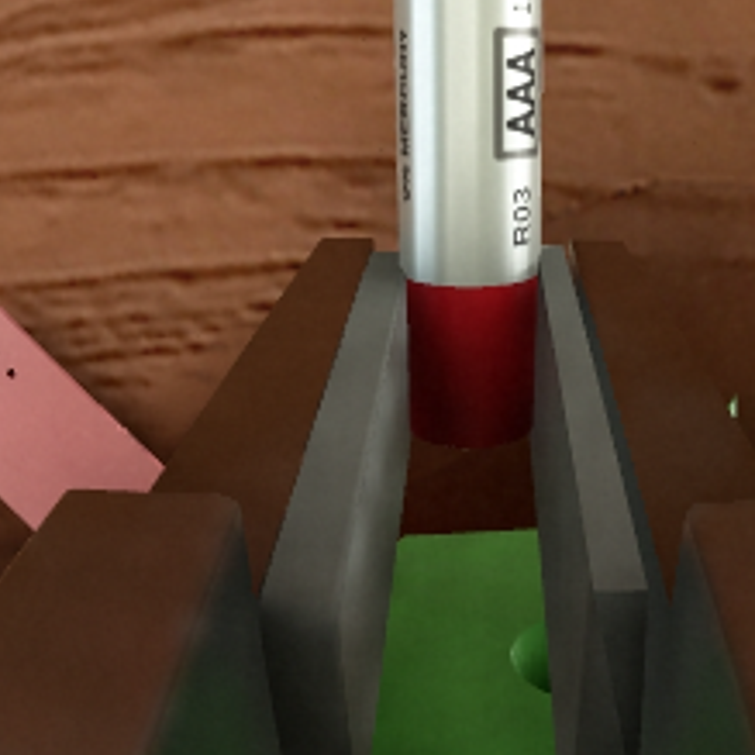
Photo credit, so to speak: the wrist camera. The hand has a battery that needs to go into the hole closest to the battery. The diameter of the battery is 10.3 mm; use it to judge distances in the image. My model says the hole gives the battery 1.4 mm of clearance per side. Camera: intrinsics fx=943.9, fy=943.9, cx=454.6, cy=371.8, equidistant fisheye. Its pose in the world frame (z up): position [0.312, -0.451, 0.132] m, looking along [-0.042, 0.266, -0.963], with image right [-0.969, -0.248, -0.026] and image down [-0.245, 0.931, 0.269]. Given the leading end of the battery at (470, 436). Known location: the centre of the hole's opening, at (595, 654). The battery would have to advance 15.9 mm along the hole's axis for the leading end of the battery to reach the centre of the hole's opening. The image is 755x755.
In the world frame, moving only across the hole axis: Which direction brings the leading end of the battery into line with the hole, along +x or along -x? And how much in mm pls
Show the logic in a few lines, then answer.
Move right ≈ 10.2 mm, along [-0.96, -0.26, 0.06]
Move to the far side ≈ -6.2 mm, along [-0.06, -0.02, -1.00]
x: 10.2 × -0.96 + -6.2 × -0.06 = -9.4 mm
Answer: -x, 9.4 mm
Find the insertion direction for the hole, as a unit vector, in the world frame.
[-0.26, 0.97, 0.00]
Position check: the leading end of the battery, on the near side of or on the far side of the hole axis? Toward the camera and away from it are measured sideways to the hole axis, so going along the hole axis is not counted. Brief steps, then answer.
Leading end at (470, 436), hole at (595, 654)
Gap along the axis ≈ 15.9 mm
Pushed straight in, it lands at (470, 612)
Its miss has a component of 39.4 px to the far side
Scale that way ≈ 6.35 px/mm
Offset = 39.4 / 6.35 = 6.2 mm
Answer: Far side
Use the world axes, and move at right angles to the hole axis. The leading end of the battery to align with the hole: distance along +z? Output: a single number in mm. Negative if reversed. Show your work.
Move right ≈ 10.2 mm, along [-0.96, -0.26, 0.06]
Move to the far side ≈ -6.2 mm, along [-0.06, -0.02, -1.00]
z: 10.2 × 0.06 + -6.2 × -1.0 = 6.8 mm
Answer: +6.8
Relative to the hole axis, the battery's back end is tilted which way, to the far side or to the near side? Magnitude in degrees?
Near side, 5°
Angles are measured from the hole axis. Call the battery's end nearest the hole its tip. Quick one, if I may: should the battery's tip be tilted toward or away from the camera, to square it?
Toward
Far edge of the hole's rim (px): (591, 613)
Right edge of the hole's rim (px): (678, 654)
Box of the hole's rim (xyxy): [511, 613, 678, 702]
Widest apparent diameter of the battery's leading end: 130 px
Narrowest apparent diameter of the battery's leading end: 54 px
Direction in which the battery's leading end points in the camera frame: [0.01, 0.94, 0.35]
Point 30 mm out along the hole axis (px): (612, 270)
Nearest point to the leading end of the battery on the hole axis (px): (605, 467)
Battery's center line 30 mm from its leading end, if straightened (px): (467, 41)
